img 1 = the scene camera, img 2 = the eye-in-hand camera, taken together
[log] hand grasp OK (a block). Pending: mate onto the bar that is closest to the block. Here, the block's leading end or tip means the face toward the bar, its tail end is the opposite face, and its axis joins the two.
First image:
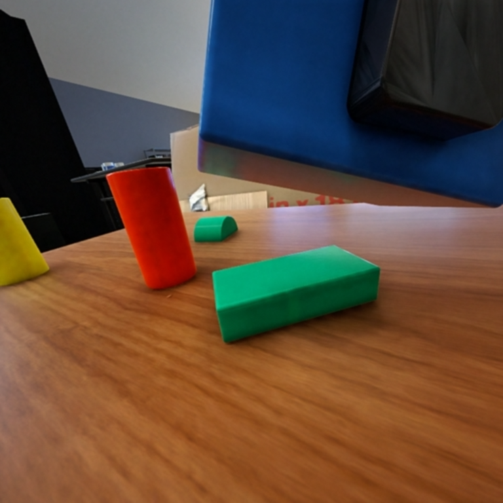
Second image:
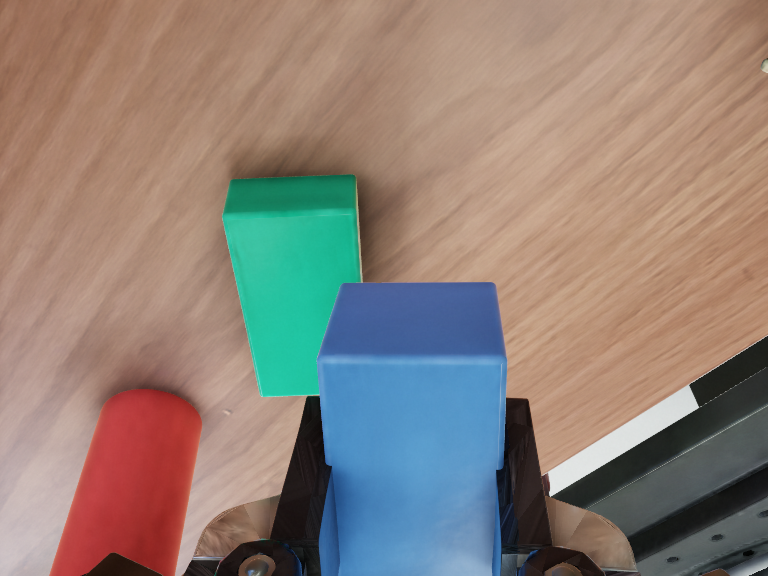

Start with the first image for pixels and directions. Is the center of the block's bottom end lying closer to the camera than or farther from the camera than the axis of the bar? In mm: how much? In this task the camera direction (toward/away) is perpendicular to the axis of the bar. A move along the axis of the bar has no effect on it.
closer, 22 mm

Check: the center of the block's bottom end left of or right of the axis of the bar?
right

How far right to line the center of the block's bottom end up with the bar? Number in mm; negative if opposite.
-13

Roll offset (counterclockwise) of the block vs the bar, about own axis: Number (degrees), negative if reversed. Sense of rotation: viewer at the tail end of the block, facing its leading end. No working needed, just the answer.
1

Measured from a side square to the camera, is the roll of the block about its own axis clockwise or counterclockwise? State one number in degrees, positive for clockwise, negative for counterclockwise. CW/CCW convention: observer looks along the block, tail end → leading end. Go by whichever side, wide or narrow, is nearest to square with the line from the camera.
-35

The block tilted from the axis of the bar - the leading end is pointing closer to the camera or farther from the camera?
closer

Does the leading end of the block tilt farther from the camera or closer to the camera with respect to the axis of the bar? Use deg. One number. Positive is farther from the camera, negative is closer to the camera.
-13

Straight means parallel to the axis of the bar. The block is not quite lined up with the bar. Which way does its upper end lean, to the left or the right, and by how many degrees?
To the right, 13°

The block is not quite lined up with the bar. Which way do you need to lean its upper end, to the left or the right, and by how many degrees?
To the left, 13°
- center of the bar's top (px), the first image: (288, 269)
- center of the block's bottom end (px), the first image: (331, 188)
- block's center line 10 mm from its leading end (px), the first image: (342, 140)
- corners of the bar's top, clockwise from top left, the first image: (211, 271), (334, 243), (383, 267), (215, 310)
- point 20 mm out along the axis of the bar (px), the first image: (284, 220)
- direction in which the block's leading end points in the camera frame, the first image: [-0.14, 0.97, 0.20]
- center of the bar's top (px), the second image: (302, 315)
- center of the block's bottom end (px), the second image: (420, 414)
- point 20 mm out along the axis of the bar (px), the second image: (297, 380)
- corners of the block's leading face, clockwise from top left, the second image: (339, 280), (496, 280), (489, 528), (356, 525)
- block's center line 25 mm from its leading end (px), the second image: (415, 497)
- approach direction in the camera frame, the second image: [-0.03, -0.68, 0.74]
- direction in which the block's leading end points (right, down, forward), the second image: [0.07, -0.42, 0.90]
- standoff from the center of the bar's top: 32 mm
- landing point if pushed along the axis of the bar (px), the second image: (411, 305)
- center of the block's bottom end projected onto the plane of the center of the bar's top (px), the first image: (330, 304)
